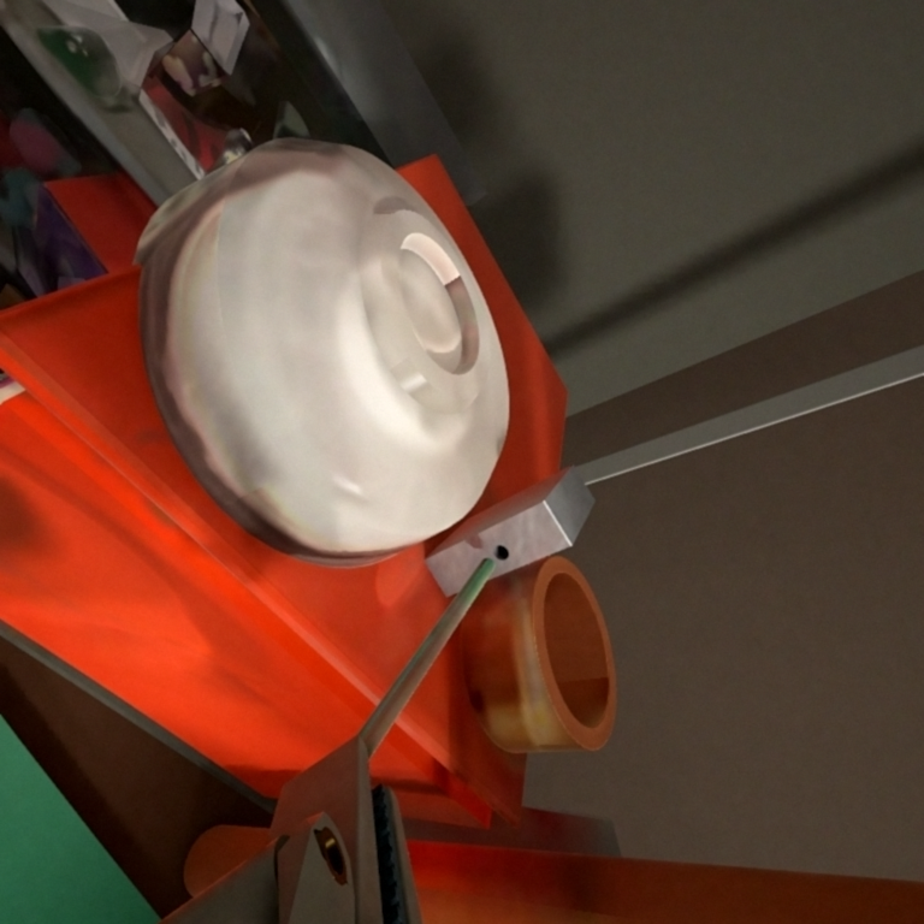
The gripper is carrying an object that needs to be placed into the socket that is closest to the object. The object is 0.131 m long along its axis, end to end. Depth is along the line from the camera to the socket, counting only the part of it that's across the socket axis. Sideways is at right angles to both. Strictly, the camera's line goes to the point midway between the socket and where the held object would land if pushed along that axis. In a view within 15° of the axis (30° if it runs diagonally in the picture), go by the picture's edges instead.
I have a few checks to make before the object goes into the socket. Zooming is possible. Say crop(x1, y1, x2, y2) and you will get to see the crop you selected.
crop(410, 480, 540, 610)
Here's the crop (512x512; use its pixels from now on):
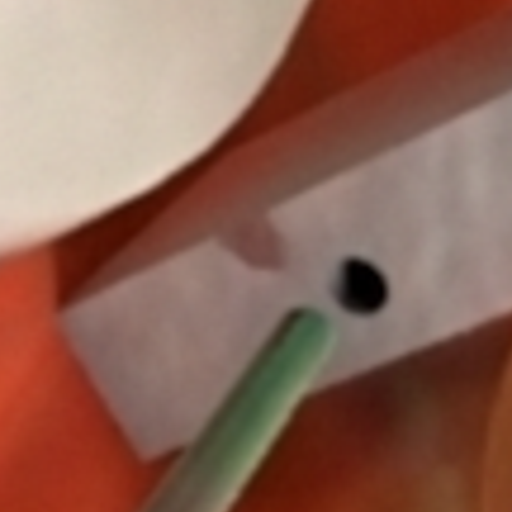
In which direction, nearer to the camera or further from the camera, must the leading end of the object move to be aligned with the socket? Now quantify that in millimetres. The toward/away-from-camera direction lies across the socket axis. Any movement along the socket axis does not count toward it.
nearer, 4.2 mm
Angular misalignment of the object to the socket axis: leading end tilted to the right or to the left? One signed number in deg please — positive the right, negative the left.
-3
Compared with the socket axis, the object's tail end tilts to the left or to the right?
right
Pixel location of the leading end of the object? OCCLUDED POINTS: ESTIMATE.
(307, 330)
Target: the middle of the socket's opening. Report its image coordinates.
(358, 286)
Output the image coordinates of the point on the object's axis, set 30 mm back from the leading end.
(203, 483)
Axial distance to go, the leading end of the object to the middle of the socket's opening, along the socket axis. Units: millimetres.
7.2 mm
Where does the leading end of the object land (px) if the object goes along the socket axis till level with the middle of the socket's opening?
(331, 301)
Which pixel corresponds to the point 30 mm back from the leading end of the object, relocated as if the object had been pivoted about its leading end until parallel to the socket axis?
(193, 469)
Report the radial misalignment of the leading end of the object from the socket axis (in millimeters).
4.4 mm
